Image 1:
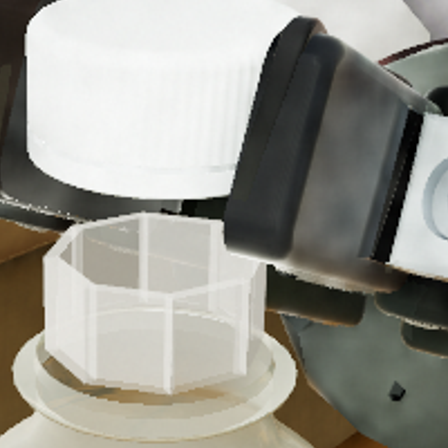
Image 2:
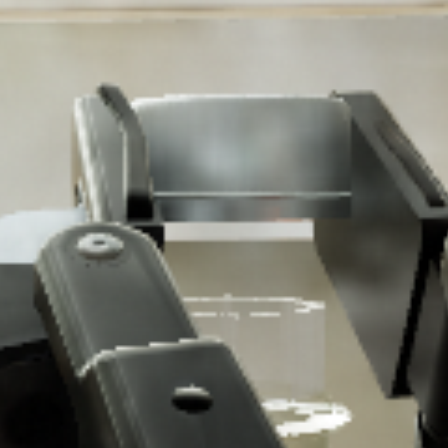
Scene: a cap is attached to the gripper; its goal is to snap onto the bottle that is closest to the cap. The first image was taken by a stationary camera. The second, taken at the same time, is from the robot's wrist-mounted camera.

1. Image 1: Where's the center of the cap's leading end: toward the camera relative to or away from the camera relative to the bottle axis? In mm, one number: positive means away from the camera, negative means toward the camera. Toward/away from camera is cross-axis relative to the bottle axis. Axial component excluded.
+1.8
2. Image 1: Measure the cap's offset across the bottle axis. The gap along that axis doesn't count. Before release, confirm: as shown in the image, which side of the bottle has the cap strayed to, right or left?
Right
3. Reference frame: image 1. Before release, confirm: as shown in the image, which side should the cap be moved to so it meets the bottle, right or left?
Left
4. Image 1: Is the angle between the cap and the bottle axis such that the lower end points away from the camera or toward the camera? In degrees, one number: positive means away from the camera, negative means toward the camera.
+1
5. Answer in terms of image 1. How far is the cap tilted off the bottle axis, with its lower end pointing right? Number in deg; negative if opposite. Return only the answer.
0
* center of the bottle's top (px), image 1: [156, 252]
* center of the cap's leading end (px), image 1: [167, 149]
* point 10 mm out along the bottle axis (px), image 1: [157, 161]
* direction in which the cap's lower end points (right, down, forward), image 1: [-0.01, 0.93, 0.36]
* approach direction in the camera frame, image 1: [-0.01, 0.94, 0.35]
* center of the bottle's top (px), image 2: [231, 305]
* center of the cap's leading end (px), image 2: [235, 218]
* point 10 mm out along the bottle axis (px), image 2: [232, 224]
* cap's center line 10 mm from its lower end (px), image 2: [234, 135]
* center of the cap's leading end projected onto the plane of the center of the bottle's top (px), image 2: [234, 307]
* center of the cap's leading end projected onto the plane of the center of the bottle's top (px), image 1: [165, 246]
